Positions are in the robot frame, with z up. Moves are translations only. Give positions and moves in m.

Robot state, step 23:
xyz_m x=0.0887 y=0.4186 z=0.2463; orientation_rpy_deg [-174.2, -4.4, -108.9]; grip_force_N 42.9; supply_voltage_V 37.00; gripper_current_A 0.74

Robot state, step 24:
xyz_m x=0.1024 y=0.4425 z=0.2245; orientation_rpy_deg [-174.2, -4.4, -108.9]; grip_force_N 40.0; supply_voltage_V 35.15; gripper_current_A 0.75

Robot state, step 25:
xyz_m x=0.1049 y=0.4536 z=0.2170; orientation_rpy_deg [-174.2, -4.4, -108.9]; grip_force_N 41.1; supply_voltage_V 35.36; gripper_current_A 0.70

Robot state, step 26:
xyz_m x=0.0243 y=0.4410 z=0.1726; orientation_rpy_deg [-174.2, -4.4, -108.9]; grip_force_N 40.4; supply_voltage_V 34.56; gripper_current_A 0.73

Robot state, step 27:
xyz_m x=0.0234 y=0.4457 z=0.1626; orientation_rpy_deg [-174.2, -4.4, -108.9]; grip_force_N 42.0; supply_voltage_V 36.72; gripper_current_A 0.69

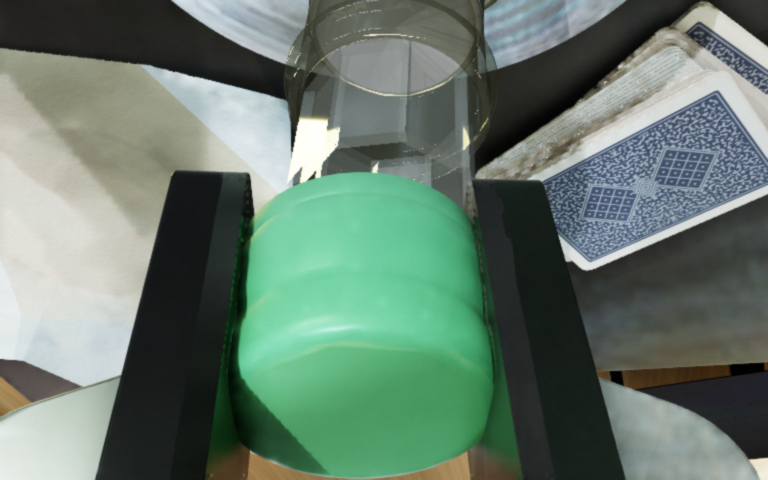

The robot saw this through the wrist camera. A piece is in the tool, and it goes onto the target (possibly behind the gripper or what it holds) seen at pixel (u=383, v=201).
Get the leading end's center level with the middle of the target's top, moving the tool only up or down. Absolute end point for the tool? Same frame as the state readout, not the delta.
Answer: x=0.0234 y=0.4457 z=0.1572
